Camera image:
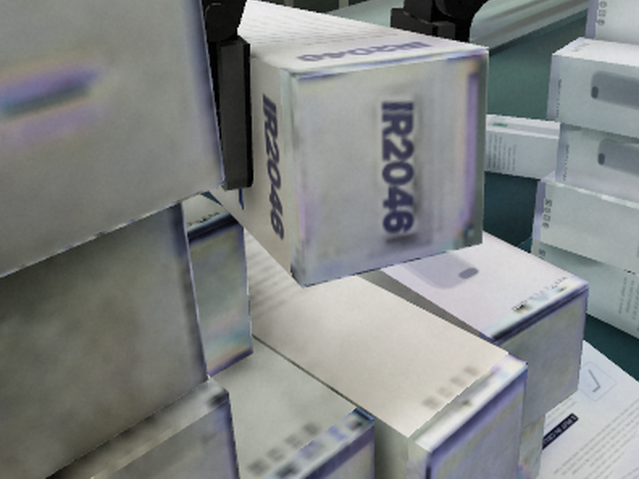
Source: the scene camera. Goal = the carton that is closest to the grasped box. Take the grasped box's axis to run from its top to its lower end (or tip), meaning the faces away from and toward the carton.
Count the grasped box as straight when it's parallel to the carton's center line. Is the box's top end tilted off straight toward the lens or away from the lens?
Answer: Away from the lens, 6 degrees.
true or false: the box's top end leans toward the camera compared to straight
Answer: false
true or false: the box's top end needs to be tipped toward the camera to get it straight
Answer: true
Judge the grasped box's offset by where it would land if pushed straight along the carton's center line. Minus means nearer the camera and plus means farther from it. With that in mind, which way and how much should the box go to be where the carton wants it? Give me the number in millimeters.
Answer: -3 mm
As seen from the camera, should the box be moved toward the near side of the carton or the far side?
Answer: near
